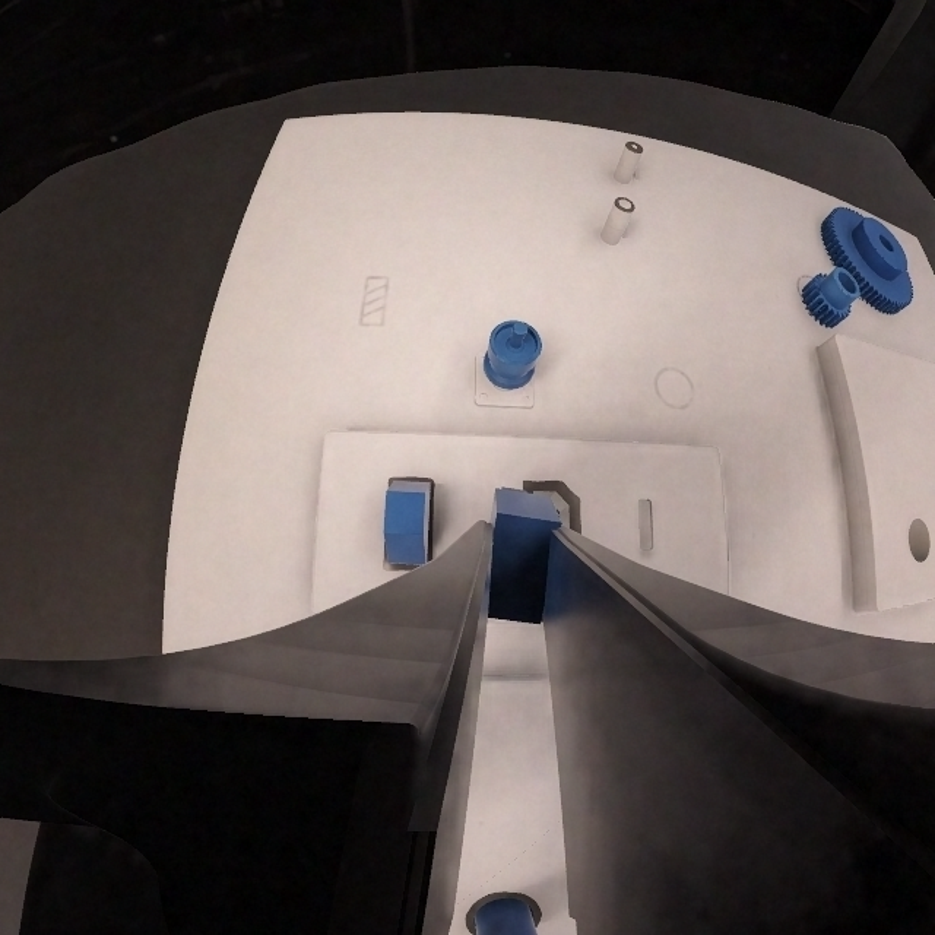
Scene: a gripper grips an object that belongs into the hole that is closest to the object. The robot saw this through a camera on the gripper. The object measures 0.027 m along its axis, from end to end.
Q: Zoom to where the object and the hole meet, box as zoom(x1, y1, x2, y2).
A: zoom(410, 370, 650, 610)
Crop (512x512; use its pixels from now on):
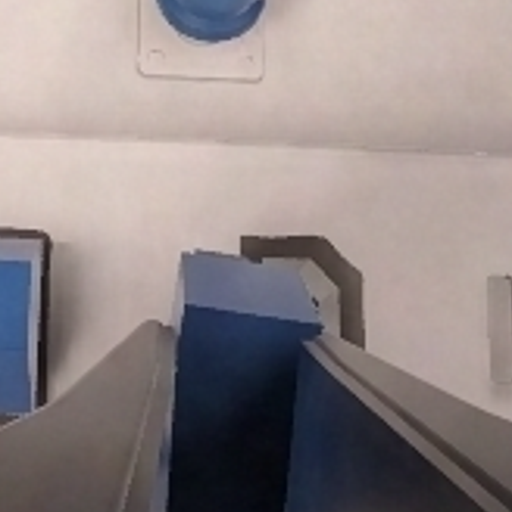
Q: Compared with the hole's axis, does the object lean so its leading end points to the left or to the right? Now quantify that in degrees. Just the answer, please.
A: 4.9° right
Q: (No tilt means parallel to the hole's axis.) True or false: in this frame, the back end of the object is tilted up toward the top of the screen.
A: False
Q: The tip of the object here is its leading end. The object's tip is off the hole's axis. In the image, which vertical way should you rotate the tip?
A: Down
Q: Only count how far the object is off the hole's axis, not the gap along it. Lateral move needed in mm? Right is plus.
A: 12.4 mm
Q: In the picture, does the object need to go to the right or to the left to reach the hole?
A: It needs to go to the right.
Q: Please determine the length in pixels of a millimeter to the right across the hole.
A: 7.9
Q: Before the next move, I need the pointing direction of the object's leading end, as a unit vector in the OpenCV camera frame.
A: [0.04, -0.22, 0.97]
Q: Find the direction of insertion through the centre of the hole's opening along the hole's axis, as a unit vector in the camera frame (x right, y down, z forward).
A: [-0.05, 0.25, 0.97]
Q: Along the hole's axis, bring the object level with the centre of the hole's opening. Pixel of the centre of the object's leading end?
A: (203, 341)
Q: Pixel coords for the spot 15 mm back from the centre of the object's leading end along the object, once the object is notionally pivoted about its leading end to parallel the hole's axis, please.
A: (240, 304)
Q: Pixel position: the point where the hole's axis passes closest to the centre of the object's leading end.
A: (327, 314)
